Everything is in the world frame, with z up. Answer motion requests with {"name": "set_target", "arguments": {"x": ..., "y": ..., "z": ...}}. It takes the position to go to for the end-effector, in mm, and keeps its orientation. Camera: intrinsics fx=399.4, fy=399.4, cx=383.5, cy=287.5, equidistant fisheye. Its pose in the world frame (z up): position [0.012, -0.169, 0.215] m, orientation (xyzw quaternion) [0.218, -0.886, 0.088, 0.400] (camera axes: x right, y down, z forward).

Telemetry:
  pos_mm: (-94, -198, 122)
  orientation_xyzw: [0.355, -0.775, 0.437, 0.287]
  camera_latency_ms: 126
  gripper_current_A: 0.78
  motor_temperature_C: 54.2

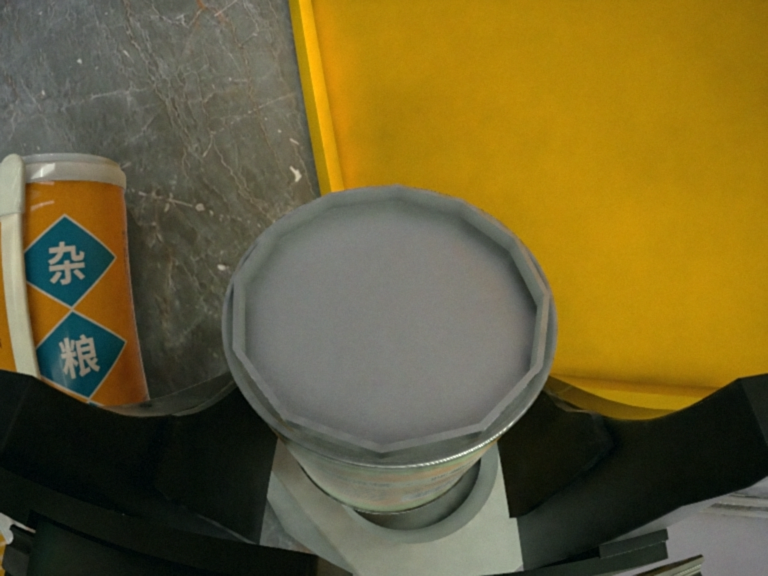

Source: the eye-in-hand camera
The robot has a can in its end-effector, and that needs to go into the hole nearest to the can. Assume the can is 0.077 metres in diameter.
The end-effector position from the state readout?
(-94, -198, 122)
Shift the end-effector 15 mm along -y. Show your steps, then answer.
Now at (-94, -198, 122)
Move by (0, -15, 0)
x: -94 + 0 = -94
y: -198 - 15 = -213
z: 122 + 0 = 122
Answer: {"name": "set_target", "arguments": {"x": -94, "y": -213, "z": 122}}
